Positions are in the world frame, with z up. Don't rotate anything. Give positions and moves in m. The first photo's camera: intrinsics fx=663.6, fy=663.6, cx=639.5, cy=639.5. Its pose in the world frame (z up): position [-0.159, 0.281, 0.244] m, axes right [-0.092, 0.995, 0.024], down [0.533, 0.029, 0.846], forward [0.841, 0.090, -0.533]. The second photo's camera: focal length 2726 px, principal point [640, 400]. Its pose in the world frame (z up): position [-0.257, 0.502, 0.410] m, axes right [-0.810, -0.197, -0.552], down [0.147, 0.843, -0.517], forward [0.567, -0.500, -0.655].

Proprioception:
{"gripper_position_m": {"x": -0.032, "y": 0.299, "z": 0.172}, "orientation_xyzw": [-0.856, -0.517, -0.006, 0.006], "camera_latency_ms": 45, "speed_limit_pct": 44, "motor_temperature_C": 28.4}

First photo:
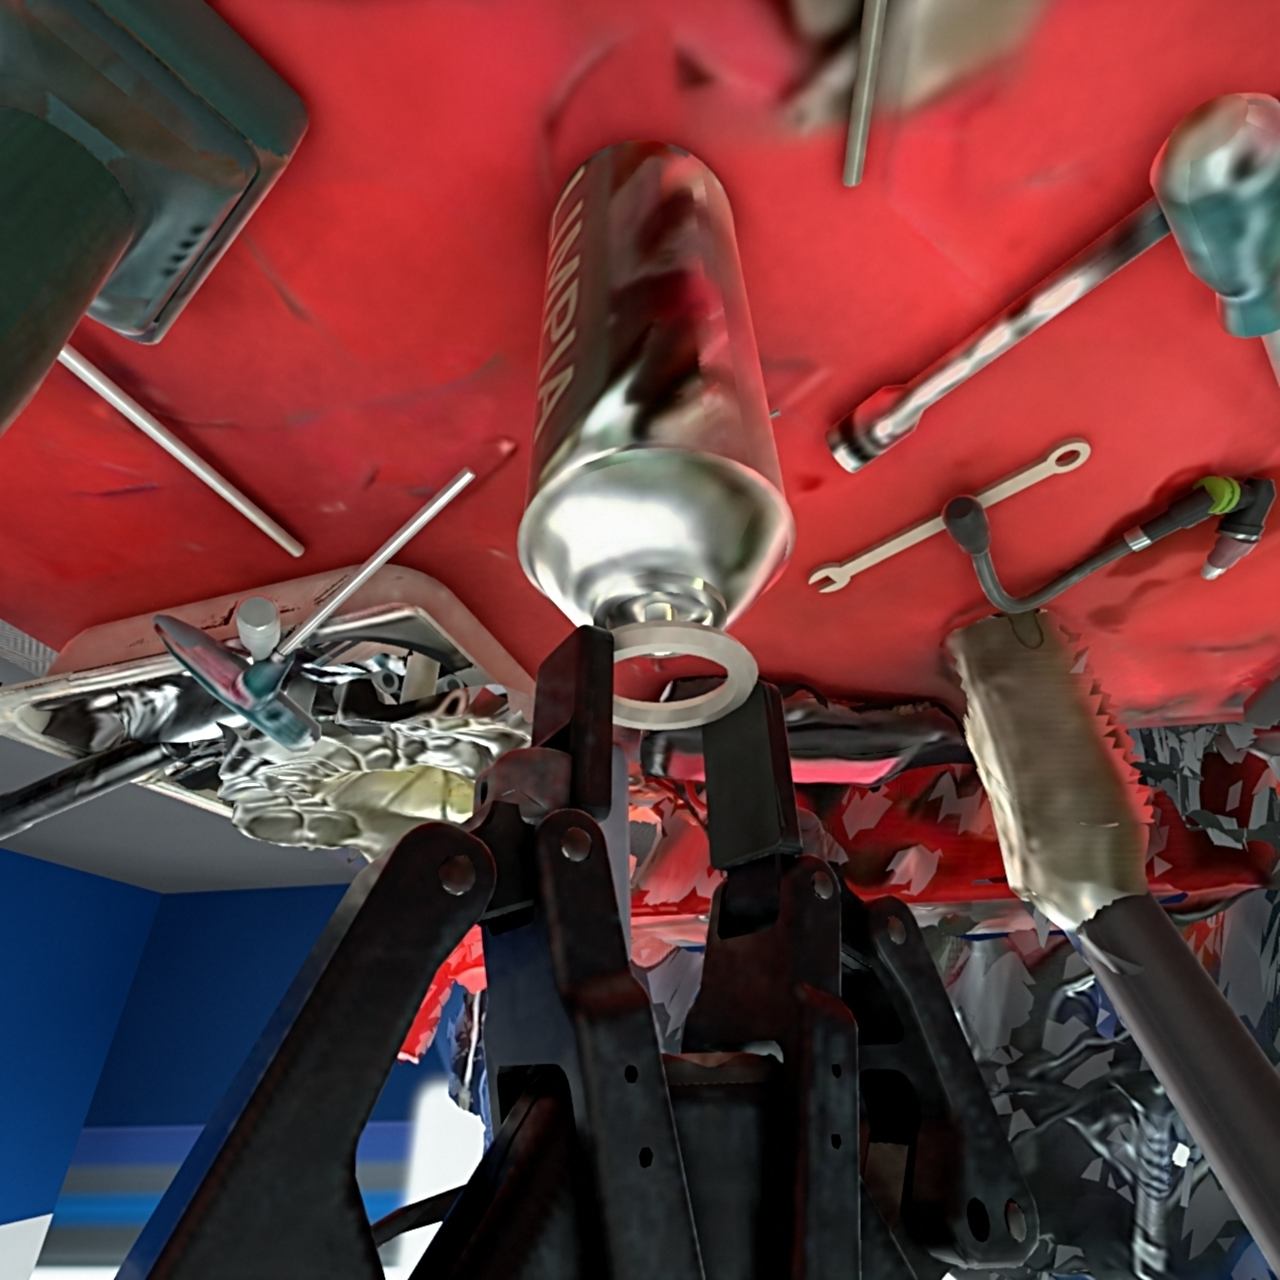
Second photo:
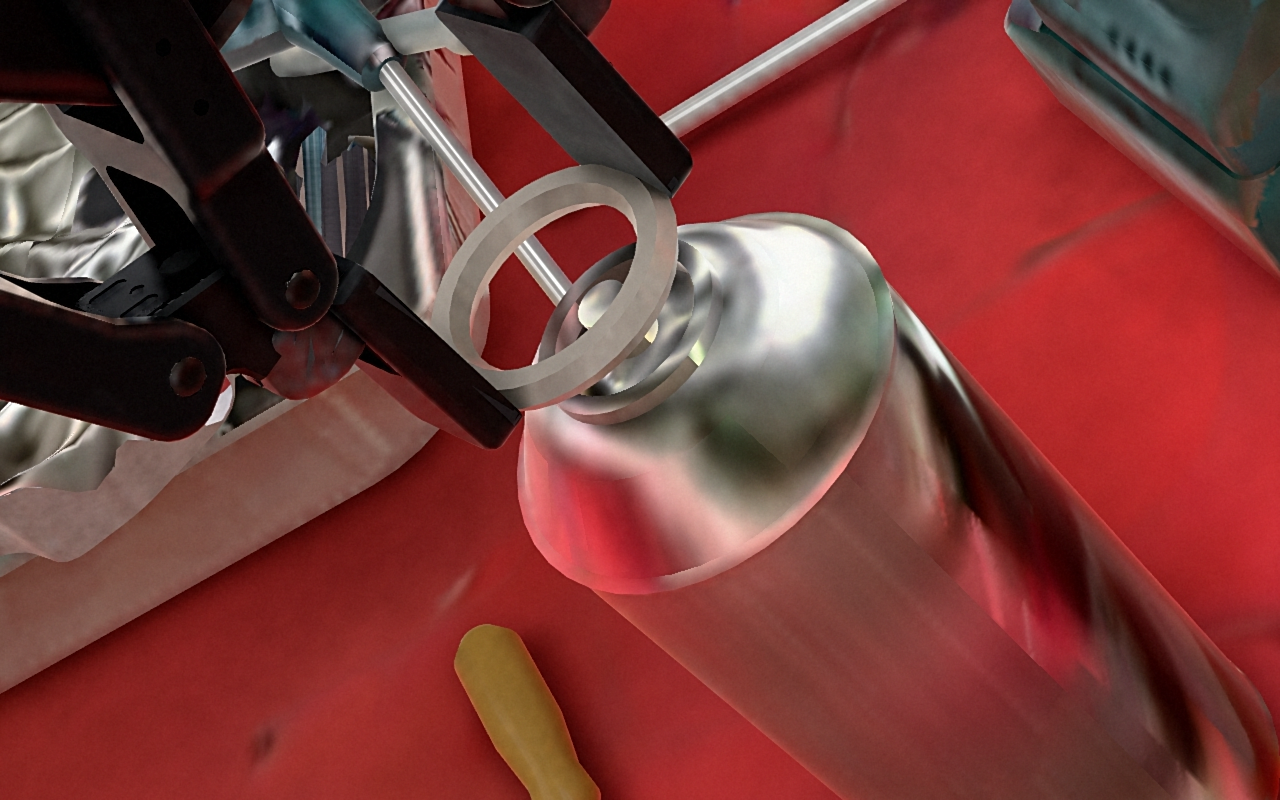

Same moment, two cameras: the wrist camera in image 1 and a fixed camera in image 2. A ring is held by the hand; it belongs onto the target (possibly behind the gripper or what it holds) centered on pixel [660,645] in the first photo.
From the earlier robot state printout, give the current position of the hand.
{"x": -0.032, "y": 0.299, "z": 0.172}
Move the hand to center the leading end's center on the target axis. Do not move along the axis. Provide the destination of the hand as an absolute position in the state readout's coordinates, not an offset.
{"x": -0.036, "y": 0.298, "z": 0.172}
